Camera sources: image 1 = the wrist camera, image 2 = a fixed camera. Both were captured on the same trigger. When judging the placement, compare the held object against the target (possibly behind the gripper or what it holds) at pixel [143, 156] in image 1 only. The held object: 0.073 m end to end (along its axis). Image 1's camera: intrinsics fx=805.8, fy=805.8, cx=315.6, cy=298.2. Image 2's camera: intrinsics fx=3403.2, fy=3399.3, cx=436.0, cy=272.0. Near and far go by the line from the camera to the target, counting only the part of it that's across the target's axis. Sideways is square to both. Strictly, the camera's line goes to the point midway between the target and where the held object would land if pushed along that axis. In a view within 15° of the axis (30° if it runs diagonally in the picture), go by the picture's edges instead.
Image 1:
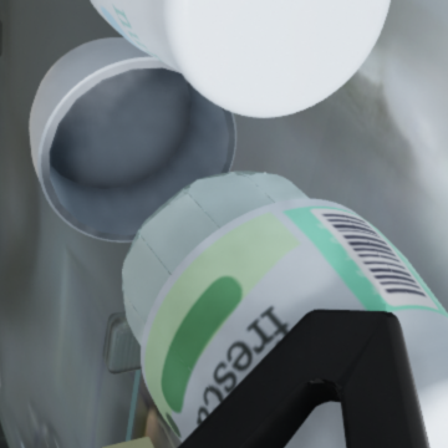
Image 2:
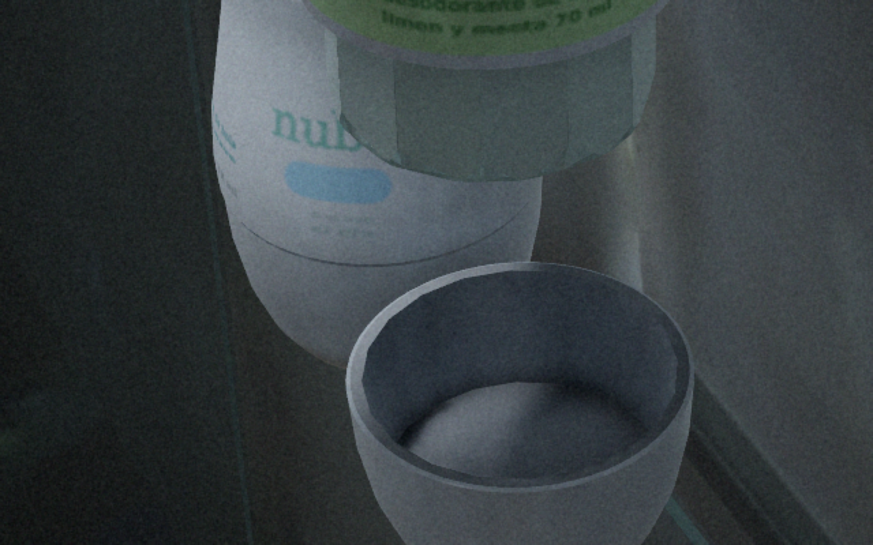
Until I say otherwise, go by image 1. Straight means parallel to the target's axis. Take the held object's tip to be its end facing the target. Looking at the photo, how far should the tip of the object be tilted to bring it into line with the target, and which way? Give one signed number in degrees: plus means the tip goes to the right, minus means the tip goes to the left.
4°

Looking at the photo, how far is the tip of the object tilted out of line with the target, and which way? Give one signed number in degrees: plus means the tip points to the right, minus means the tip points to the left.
-4°

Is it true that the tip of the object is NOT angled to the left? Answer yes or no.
no

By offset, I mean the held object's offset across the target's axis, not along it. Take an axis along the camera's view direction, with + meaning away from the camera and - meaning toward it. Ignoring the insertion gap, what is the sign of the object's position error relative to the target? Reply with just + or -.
-
